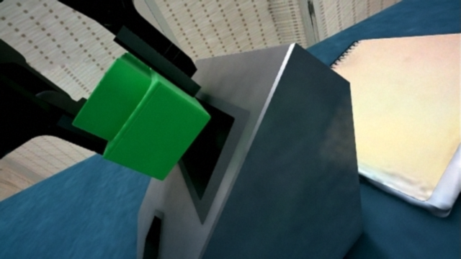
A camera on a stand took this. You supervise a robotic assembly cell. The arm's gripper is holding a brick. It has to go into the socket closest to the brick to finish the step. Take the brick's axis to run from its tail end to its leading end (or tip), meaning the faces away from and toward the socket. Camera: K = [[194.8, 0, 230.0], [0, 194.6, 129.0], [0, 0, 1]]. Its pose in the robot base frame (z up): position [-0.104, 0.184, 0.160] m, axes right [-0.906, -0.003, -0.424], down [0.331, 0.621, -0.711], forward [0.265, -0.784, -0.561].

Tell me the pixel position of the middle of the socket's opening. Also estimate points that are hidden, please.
(195, 134)

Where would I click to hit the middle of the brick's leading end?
(175, 120)

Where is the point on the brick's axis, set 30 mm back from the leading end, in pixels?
(117, 86)

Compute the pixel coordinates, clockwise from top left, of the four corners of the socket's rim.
(192, 95), (235, 118), (200, 201), (174, 142)

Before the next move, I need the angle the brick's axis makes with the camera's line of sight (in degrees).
72.6 deg

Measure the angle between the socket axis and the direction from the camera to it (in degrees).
71.2 deg

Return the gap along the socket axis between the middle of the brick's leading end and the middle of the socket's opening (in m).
0.0092 m

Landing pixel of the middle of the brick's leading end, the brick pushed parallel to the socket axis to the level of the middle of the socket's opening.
(191, 126)

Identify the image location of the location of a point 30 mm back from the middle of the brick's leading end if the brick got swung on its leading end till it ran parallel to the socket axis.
(111, 100)

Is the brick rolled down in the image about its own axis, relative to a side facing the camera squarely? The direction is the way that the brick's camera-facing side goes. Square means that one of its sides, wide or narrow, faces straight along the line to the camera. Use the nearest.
Yes

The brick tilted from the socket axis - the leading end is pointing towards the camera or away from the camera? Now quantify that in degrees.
Away, 5.7 deg

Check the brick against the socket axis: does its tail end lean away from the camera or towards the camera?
Towards

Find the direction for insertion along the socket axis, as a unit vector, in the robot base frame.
[-0.54, -0.19, -0.82]

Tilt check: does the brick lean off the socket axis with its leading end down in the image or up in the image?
Down

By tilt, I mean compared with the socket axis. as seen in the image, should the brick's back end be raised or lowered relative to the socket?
it should be lowered.

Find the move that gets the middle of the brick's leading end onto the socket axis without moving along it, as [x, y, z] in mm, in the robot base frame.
[-4.1, 9.4, 0.5]

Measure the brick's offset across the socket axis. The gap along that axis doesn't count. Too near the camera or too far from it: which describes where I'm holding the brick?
Too far from it.

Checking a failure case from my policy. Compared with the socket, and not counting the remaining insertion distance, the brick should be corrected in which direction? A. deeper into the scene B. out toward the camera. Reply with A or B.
B

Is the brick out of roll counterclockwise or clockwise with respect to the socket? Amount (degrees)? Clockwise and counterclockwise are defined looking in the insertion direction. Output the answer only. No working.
Clockwise, 6.9 deg

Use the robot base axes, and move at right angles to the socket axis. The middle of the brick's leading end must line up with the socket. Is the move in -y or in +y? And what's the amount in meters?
+y, 0.0094 m

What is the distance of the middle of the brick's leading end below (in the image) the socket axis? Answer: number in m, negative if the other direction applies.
-0.0034
